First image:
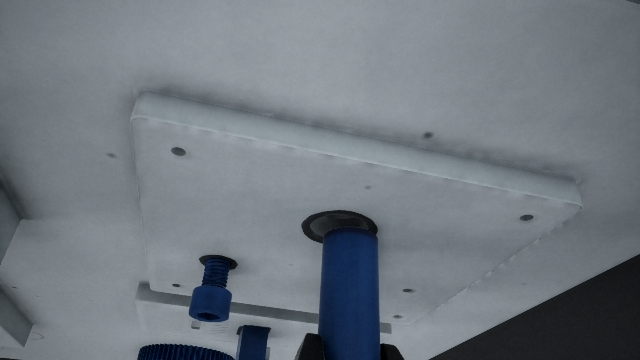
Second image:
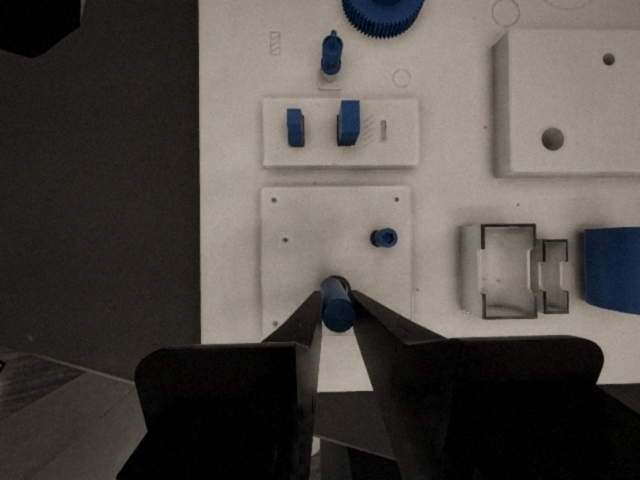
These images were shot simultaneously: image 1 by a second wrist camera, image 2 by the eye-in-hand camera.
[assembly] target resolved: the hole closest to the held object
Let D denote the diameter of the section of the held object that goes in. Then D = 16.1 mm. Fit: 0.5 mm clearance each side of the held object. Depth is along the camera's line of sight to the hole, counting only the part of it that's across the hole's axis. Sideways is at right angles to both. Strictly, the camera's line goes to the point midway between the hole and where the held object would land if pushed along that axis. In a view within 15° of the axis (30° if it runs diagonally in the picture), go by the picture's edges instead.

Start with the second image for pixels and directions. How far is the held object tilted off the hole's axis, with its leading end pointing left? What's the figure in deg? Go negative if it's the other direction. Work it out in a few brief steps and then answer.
Leading end at [330, 288]
50 mm back along its center line: [339, 315]
If it were straight, that would be at [339, 314]
The difference has a component of 0.4 px left
At about 2.15 px/mm, that's 0.4 / 2.15 = 0.2 mm
Its rear end leans asin(0.2 / 50) = 0° that way
Final answer: 0
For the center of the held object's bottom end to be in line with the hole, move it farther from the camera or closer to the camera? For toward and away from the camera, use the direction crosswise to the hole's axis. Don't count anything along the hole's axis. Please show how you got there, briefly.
The second image: leading end at [330, 288], hole at [336, 290]
The first image: leading end at [350, 238], hole at [339, 229]
Let g be the gap along the axis, d the offset away from the second image's camera, and s the offset to the right in the second image
s ≈ -3.1 mm
In the second image it looks -3.1 mm out along the axis: 0.27 g + 0.96 d + 0.04 s = -3.1
In the first image it looks 2.5 mm out along the axis: 0.89 g - 0.46 d + 0.04 s = 2.5
Solving: g = 1.2 mm, d = -3.4 mm
Final answer: Farther
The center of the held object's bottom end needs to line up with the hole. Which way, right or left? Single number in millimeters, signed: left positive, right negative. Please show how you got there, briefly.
Leading end at [330, 288], hole at [336, 290]
Gap along the axis ≈ 1.2 mm
Pushed straight in, it lands at [330, 287]
Its miss has a component of 4.3 px left
Scale that way ≈ 1.36 px/mm
Offset = 4.3 / 1.36 = 3.2 mm
Final answer: -3.2
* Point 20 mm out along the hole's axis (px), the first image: [336, 296]
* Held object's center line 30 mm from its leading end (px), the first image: [348, 343]
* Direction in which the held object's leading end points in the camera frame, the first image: [0.05, -0.83, 0.56]
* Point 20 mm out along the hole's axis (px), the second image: [339, 298]
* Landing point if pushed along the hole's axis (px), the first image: [350, 234]
